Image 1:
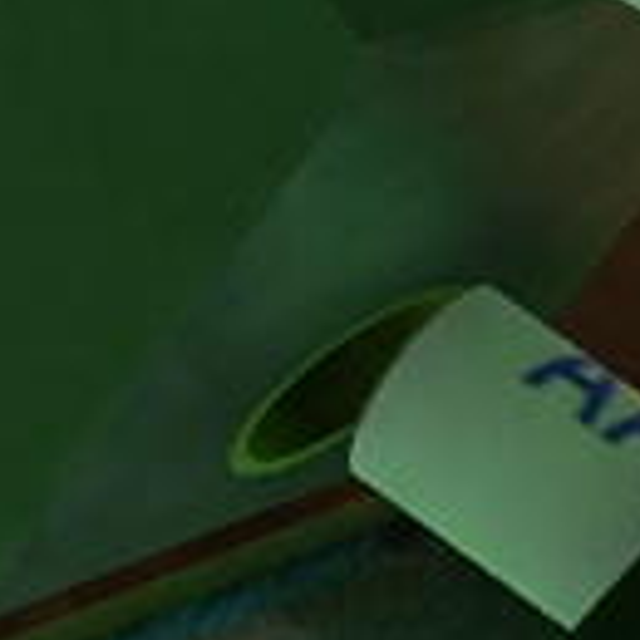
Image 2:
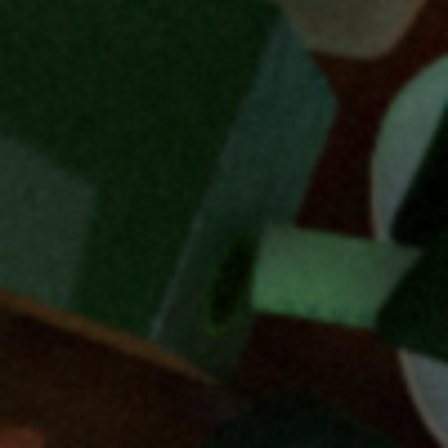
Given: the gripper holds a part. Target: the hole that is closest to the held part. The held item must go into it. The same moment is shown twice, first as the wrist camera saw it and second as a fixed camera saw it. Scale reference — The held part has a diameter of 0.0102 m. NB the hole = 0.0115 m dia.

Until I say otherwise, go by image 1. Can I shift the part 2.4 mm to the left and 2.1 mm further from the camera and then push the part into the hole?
No. Swing the part's rear end 16 degrees to the left, pivoting on its leading end. Then make that move, and slide it straight in.
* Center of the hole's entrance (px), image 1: [353, 380]
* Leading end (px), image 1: [414, 373]
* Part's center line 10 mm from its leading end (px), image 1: [592, 502]
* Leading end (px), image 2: [256, 265]
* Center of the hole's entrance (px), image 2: [231, 284]
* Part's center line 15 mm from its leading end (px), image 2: [379, 285]
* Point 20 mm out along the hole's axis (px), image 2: [384, 338]
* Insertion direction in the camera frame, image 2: [-0.90, -0.34, 0.27]
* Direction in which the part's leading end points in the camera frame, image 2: [-0.98, -0.17, 0.06]
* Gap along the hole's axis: 2.0 mm
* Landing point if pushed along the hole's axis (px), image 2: [240, 259]
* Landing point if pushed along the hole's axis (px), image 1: [387, 338]
